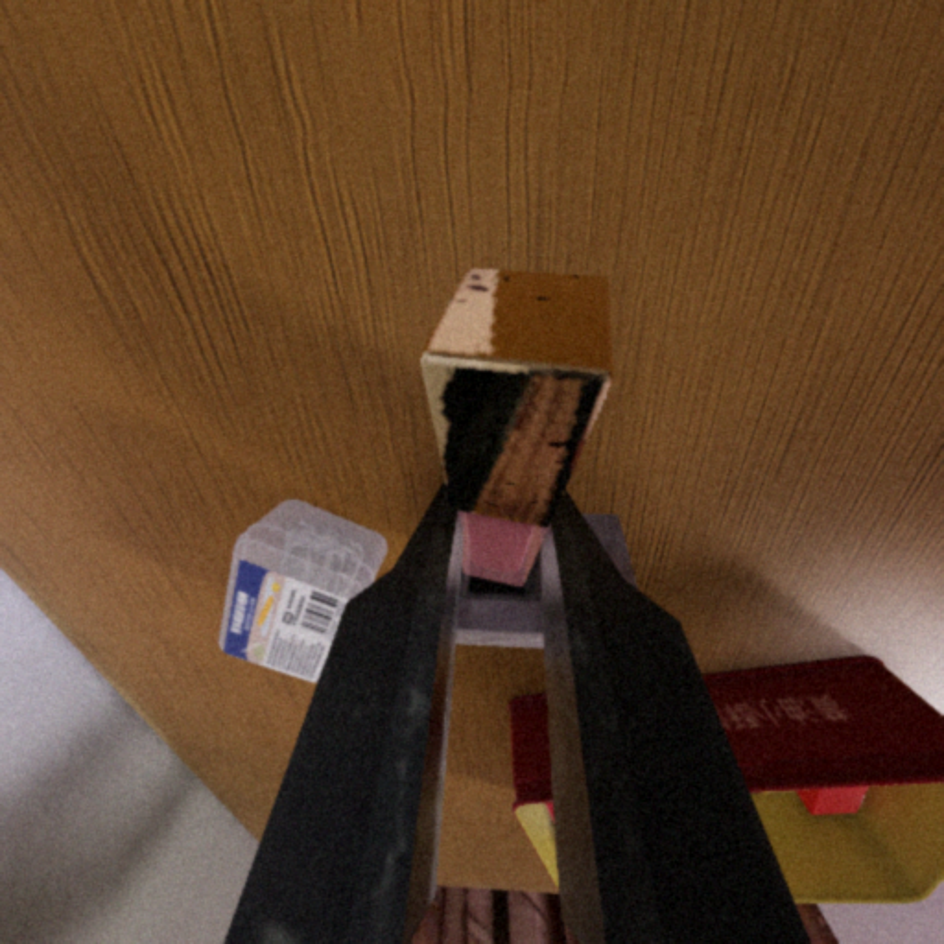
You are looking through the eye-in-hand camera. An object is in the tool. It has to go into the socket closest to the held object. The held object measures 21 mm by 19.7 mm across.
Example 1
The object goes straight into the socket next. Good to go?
No. Roll the object 10° counterclockwise, as seen from its tail end. Then guide it straight in.

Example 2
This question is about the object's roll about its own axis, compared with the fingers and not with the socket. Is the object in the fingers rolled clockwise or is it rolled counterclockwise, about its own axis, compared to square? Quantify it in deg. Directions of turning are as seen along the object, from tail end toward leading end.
10° clockwise
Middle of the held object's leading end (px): [498, 550]
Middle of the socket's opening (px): [498, 557]
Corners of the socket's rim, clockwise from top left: [467, 523], [530, 525], [535, 595], [463, 592]
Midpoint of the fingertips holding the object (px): [501, 477]
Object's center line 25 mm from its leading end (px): [501, 518]
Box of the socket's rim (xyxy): [463, 523, 535, 595]
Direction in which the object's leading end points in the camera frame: [0.03, 0.57, 0.82]
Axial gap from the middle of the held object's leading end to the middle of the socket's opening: 6 mm
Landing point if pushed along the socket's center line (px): [497, 556]
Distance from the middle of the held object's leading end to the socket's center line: 0 mm
